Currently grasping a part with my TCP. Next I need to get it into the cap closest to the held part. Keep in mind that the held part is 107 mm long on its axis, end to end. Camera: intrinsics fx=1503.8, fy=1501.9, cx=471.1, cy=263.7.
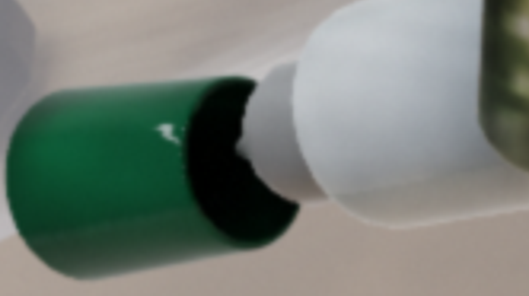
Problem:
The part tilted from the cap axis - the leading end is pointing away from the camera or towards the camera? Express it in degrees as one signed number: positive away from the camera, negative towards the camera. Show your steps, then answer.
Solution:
Leading end at (239, 149)
20 mm back along its center line: (413, 108)
If it were straight, that would be at (424, 122)
The difference has a component of 7.8 px towards the camera
At about 8.29 px/mm, that's 7.8 / 8.29 = 0.9 mm
Its tail end leans asin(0.9 / 20) = 3° that way, so its leading end points away from the camera
=> +3
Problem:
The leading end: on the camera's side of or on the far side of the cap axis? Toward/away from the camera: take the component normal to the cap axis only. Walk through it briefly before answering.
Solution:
Leading end at (239, 149), cap at (247, 162)
Gap along the axis ≈ 1.3 mm
Pushed straight in, it lands at (228, 150)
Its miss has a component of 16.2 px towards the camera
Scale that way ≈ 8.51 px/mm
Offset = 16.2 / 8.51 = 1.9 mm
=> camera's side
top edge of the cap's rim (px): (234, 82)
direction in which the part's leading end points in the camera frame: [-0.75, 0.10, 0.65]
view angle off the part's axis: 42°
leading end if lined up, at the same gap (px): (258, 161)
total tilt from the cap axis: 4°
